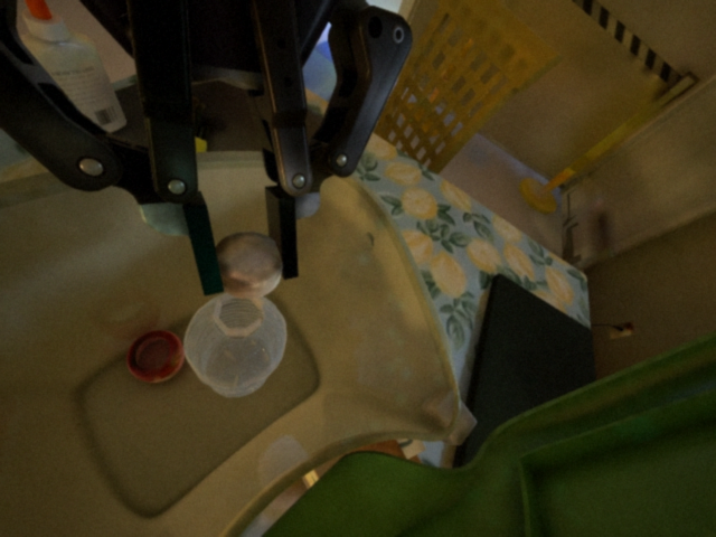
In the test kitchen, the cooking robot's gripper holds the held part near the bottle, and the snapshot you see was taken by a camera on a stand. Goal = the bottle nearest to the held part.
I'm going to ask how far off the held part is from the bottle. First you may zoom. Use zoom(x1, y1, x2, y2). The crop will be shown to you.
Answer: zoom(170, 240, 300, 370)
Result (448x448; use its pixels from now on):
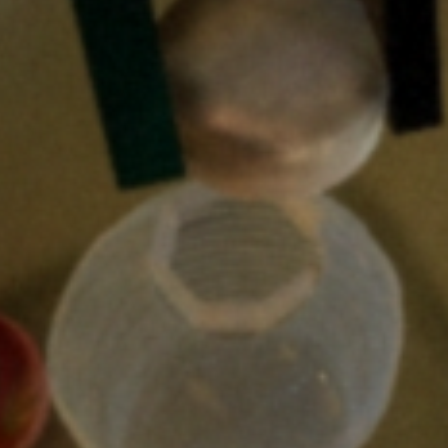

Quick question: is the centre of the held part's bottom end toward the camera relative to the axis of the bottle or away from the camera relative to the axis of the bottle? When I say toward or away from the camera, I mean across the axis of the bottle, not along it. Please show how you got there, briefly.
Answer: Lower end at (273, 111), bottle at (239, 238)
Gap along the axis ≈ 16.6 mm
Pushed straight on, it lands at (271, 159)
Its miss has a component of 77.7 px away from the camera
Scale that way ≈ 6.48 px/mm
Offset = 77.7 / 6.48 = 12.0 mm
Answer: away

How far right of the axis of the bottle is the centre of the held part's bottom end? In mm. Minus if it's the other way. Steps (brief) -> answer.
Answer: Lower end at (273, 111), bottle at (239, 238)
Gap along the axis ≈ 16.6 mm
Pushed straight on, it lands at (271, 159)
Its miss has a component of 29.9 px right
Scale that way ≈ 7.46 px/mm
Offset = 29.9 / 7.46 = 4.0 mm
Answer: 4.0

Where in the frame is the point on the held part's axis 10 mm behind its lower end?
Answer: (273, 69)

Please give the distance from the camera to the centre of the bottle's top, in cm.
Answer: 14.9 cm

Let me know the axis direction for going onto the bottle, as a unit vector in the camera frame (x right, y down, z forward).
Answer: [-0.35, 0.45, 0.83]

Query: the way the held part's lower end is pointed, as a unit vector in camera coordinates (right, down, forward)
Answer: [-0.31, 0.53, 0.79]

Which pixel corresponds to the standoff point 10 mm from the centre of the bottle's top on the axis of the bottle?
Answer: (239, 213)
